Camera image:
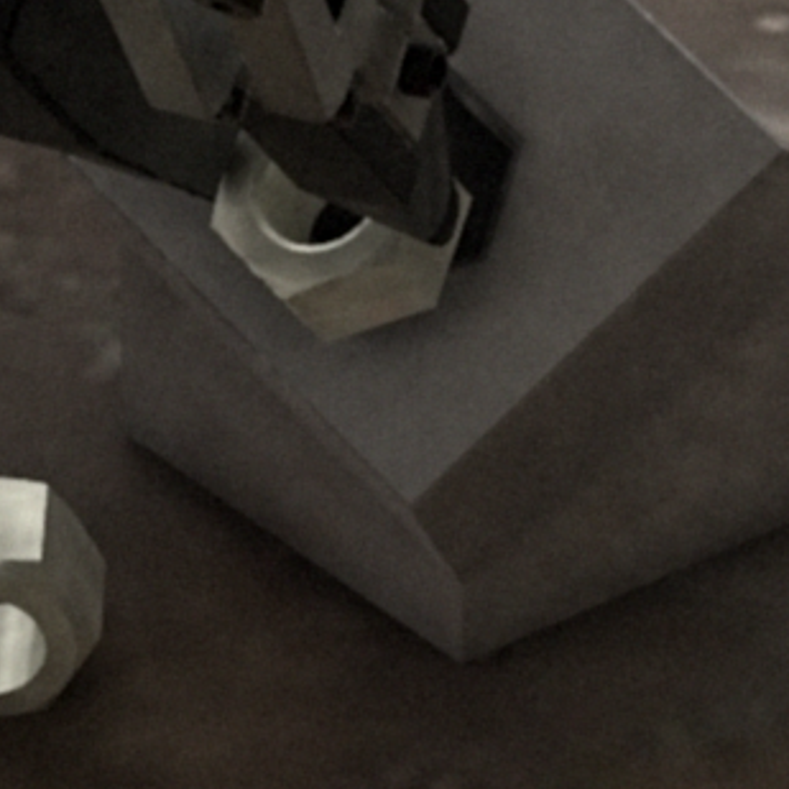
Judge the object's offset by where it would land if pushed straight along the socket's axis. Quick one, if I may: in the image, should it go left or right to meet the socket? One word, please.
right
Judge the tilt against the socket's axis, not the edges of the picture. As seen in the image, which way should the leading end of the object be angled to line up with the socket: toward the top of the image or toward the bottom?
top
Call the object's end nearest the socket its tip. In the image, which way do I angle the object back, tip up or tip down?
Tip up
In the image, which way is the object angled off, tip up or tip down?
Tip down
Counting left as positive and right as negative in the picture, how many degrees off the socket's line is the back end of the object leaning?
7°
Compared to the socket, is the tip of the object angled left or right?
Right.
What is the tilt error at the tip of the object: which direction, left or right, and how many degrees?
Right, 7°
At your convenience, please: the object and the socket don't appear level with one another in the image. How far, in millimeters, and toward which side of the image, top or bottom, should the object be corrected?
Toward the top, 8 mm
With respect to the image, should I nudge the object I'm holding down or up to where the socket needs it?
up
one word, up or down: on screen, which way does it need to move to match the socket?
up
